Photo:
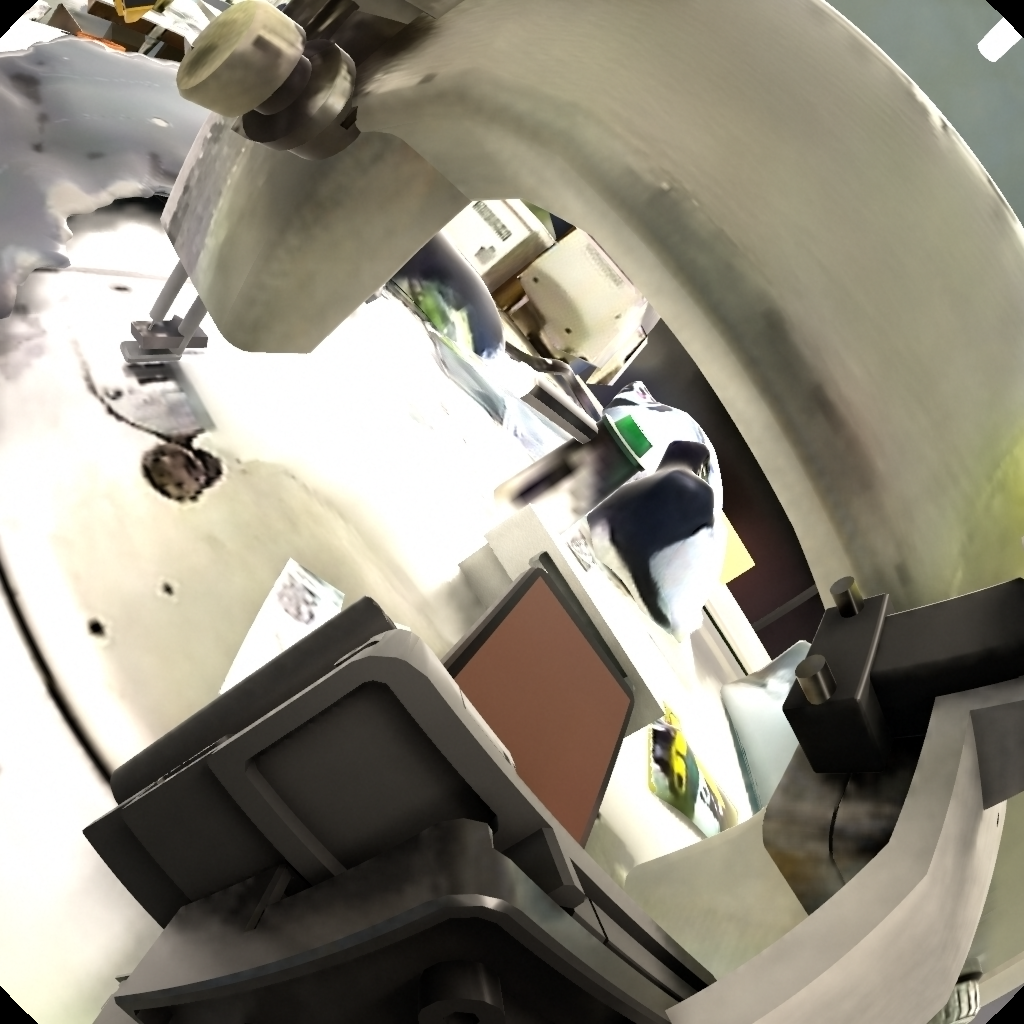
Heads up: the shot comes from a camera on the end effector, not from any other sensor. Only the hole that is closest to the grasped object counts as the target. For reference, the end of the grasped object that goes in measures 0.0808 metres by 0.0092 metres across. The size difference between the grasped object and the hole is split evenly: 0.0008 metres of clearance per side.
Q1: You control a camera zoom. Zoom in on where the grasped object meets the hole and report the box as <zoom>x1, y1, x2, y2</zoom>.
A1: <zoom>380, 490, 710, 820</zoom>
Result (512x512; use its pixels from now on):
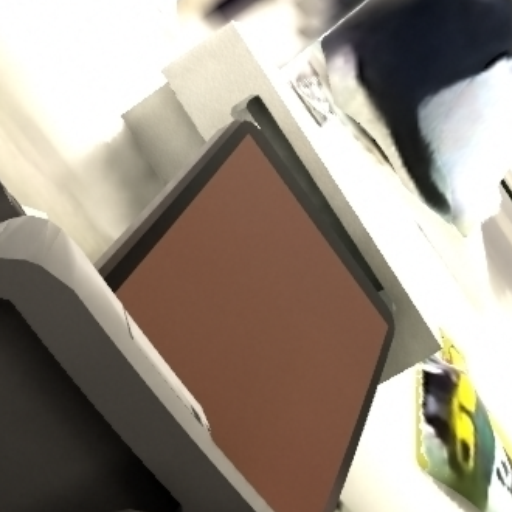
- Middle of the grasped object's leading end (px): (316, 226)
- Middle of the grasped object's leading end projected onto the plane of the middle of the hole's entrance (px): (319, 216)

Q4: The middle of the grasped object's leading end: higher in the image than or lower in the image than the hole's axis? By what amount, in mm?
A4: 1 mm lower
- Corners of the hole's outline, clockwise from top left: (227, 109), (256, 90), (398, 311), (369, 328)

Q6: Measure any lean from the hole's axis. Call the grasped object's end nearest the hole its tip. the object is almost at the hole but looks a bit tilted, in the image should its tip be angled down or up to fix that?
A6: its tip should be angled down.

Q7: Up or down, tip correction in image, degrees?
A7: Down 19°

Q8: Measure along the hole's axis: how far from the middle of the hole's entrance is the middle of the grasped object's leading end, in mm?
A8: Hard to tell from nearly end-on: about 1 to 25 mm. A side view would help.

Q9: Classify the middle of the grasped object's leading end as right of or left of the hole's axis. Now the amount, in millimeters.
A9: 2 mm right

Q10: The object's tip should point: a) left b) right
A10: a

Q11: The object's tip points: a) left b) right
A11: b
